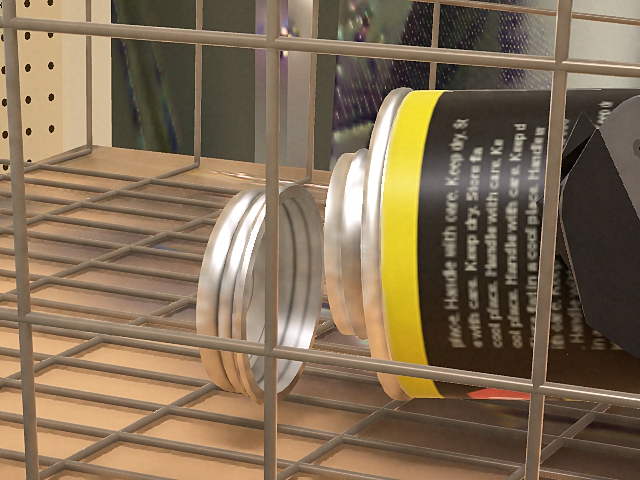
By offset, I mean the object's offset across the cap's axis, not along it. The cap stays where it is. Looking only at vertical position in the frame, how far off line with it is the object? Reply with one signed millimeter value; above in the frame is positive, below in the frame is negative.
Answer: +13 mm

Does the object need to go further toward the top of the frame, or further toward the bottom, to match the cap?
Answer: Further toward the bottom

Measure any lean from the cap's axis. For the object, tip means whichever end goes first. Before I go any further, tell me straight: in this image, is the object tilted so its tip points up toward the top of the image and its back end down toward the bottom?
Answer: No

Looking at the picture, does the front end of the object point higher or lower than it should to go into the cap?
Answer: lower

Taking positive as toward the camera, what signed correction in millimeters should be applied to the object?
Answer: +8 mm

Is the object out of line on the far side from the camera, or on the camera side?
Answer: On the far side from the camera, 8 mm.

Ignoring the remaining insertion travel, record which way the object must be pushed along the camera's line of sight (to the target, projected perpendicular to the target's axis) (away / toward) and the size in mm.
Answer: Toward, 8 mm

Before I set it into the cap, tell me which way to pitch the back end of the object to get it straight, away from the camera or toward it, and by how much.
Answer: Toward the camera by 5.3°
